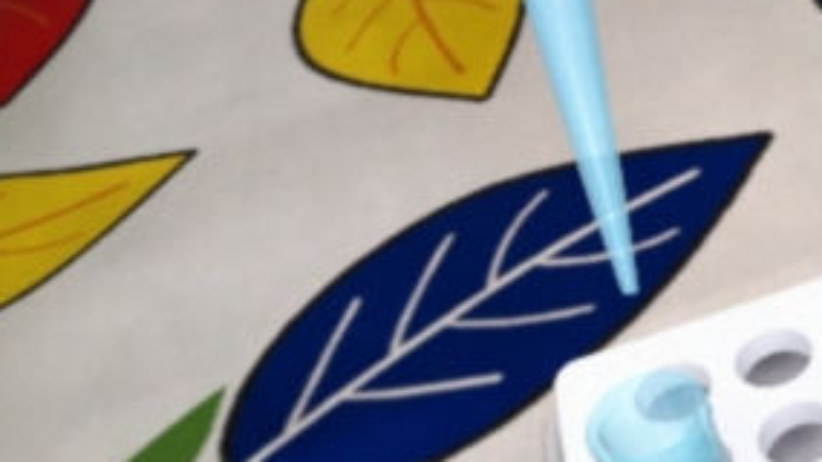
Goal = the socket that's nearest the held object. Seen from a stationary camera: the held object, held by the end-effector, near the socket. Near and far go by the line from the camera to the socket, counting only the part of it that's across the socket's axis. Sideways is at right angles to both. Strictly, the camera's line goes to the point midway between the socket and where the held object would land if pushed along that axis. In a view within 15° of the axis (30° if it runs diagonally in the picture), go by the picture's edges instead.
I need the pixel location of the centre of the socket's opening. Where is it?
(672, 389)
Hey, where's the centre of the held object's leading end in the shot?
(630, 291)
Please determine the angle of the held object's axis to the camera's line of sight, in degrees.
70°
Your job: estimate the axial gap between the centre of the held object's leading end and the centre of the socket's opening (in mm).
12.6 mm
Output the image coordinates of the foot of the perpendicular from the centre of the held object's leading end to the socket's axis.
(634, 302)
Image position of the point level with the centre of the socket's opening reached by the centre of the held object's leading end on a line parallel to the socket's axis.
(668, 378)
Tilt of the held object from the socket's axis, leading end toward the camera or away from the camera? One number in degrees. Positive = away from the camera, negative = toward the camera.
-20
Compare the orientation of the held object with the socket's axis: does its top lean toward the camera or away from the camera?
away
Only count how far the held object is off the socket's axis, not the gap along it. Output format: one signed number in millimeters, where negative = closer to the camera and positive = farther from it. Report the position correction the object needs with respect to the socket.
-1.6
